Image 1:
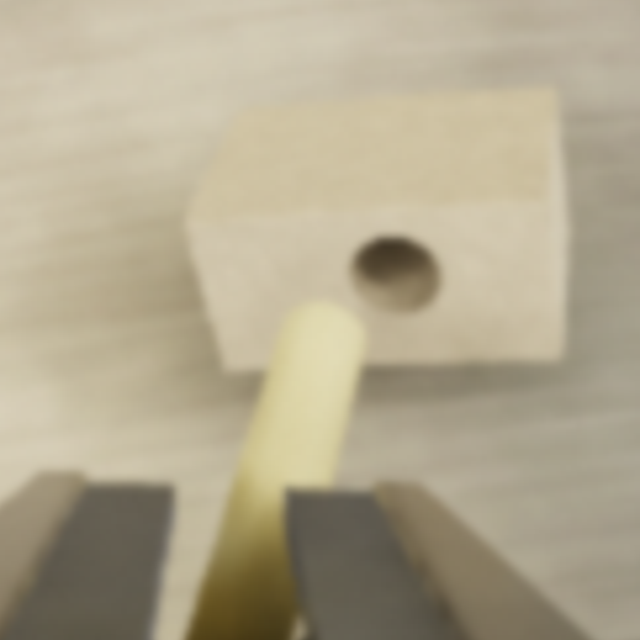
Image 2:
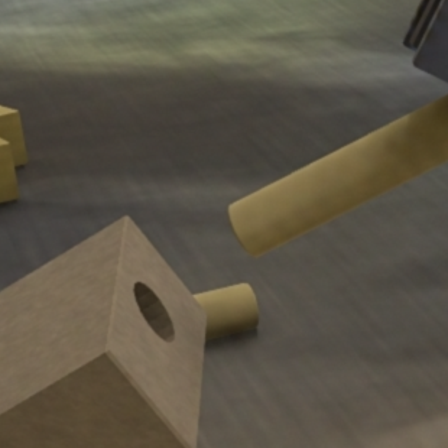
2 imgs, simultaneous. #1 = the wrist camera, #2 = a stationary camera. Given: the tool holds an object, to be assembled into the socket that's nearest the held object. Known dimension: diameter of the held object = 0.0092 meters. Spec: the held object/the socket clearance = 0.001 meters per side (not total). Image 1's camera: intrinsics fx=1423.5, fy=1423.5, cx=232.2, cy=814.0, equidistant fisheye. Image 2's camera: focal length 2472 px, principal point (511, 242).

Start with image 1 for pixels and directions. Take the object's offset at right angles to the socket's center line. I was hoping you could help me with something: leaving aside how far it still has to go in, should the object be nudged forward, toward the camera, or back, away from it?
back
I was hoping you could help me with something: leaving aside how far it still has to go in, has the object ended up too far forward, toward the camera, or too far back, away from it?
forward
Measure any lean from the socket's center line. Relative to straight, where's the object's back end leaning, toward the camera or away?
It's leaning away from the camera.
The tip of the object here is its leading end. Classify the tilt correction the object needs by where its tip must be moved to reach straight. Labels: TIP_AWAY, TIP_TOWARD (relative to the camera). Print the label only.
TIP_AWAY
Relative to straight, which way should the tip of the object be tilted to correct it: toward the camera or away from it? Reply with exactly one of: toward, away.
away
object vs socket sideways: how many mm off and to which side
6 mm, left
